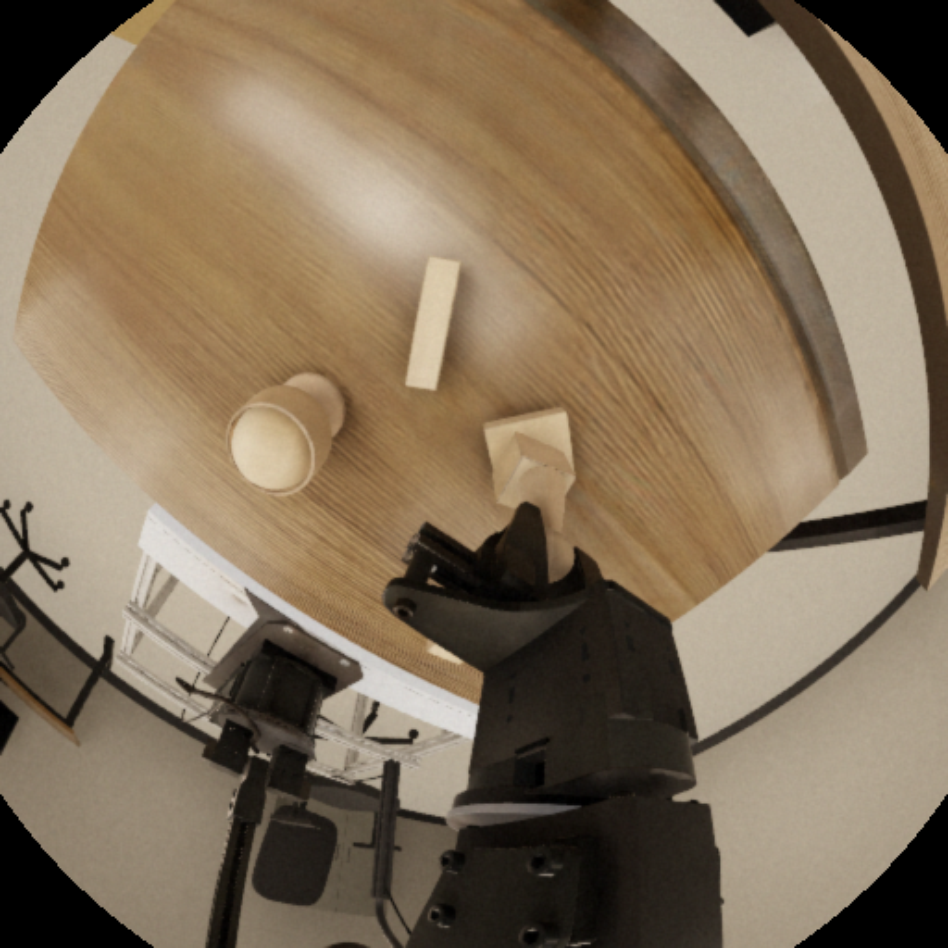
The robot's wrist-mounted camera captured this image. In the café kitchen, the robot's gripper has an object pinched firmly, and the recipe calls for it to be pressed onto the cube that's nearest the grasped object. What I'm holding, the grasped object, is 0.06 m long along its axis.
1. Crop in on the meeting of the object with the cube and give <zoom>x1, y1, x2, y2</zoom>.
<zoom>430, 410, 670, 650</zoom>
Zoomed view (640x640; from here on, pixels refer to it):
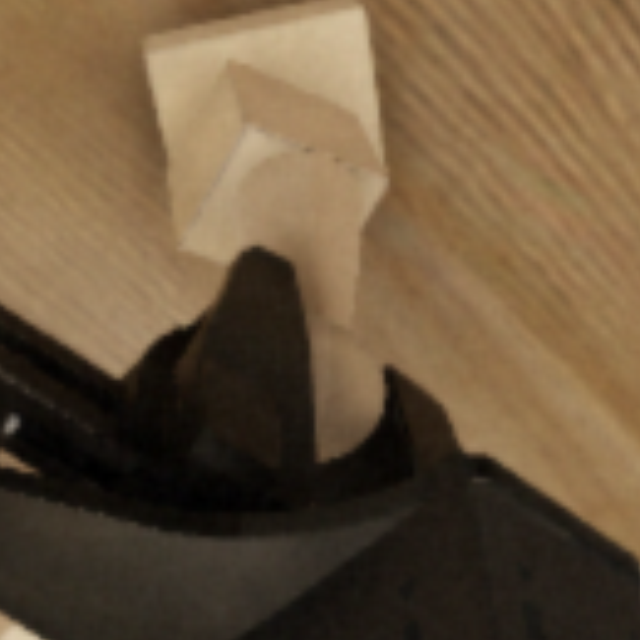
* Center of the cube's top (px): (284, 216)
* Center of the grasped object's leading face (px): (297, 208)
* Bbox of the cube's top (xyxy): [174, 121, 393, 301]
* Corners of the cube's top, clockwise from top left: (246, 121), (393, 182), (316, 301), (174, 250)
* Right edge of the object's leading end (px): (361, 192)
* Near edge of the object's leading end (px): (280, 152)
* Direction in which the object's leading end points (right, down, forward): [0.09, -0.50, 0.86]
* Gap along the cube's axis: 1.7 mm
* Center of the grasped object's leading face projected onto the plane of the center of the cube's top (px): (296, 203)
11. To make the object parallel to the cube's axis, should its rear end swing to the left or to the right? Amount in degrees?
Right, 6°
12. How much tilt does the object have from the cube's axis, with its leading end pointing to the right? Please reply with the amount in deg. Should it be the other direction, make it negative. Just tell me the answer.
6
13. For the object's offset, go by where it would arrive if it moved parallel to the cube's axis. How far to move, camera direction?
2.0 mm away from the camera.
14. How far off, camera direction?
2.0 mm too close to the camera.
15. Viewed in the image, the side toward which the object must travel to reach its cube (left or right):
Left
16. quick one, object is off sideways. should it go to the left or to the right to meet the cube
to the left
